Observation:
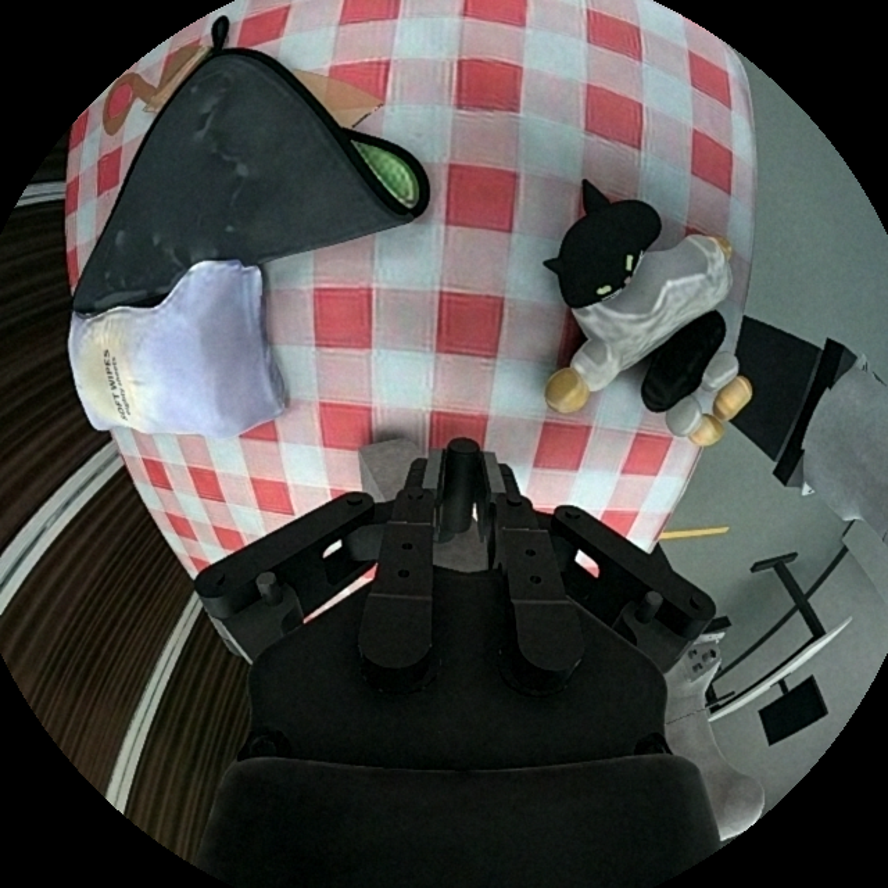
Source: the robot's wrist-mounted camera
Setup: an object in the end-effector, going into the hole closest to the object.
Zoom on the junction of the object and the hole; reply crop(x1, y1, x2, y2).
crop(380, 410, 540, 570)
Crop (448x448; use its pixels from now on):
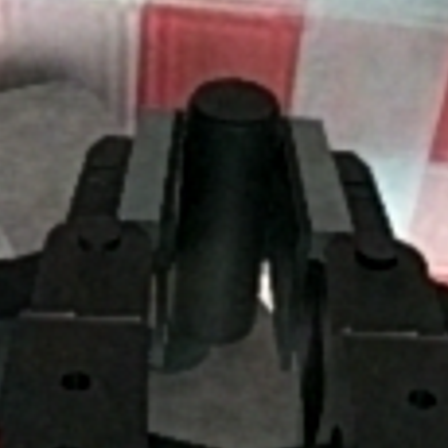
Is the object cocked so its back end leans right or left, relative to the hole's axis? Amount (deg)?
0°
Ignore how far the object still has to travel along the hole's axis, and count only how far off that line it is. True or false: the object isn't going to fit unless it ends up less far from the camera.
False
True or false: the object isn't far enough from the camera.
True
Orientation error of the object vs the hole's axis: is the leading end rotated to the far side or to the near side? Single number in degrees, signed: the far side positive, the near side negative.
-1
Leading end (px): [212, 315]
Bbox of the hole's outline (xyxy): [122, 310, 211, 373]
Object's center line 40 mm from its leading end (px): [233, 114]
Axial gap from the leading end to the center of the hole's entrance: 11.2 mm
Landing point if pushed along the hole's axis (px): [208, 359]
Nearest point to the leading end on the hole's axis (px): [169, 296]
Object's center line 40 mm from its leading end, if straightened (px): [231, 116]
